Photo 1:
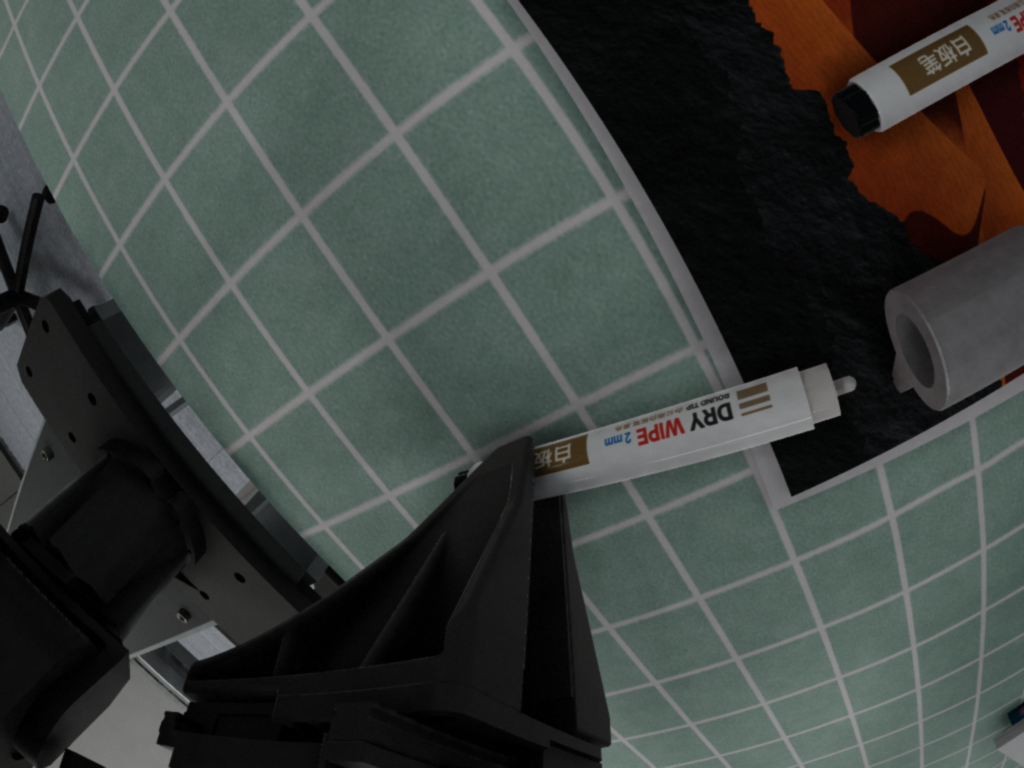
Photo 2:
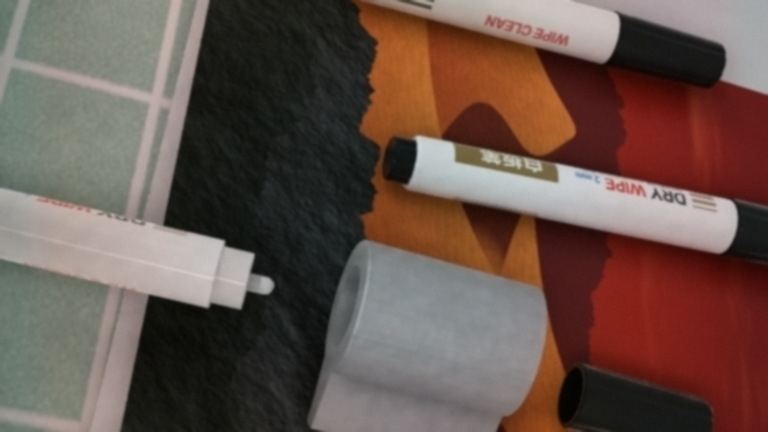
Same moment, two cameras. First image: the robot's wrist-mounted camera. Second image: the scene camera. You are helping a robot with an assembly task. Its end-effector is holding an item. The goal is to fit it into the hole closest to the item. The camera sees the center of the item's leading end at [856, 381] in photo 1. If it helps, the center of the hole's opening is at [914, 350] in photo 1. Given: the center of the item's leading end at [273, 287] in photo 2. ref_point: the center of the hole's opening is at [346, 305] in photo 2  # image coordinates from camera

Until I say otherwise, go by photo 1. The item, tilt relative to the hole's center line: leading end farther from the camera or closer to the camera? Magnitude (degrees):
6° closer
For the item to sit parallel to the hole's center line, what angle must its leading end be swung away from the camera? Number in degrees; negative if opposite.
+6
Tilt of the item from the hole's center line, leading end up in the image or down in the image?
down
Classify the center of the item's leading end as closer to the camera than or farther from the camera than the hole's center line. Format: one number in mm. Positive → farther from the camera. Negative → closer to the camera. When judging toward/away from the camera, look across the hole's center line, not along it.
0
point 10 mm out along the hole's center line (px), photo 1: [881, 367]
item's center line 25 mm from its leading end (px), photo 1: [761, 411]
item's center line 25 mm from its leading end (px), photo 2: [165, 262]
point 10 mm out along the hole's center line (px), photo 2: [304, 294]
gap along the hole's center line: 17 mm
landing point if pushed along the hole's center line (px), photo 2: [346, 306]
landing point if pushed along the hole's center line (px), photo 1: [915, 352]
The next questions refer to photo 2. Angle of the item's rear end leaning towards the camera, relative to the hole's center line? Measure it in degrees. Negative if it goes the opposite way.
-9
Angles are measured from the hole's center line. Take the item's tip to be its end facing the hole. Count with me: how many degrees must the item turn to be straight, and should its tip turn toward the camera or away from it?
9 degrees, away from the camera.
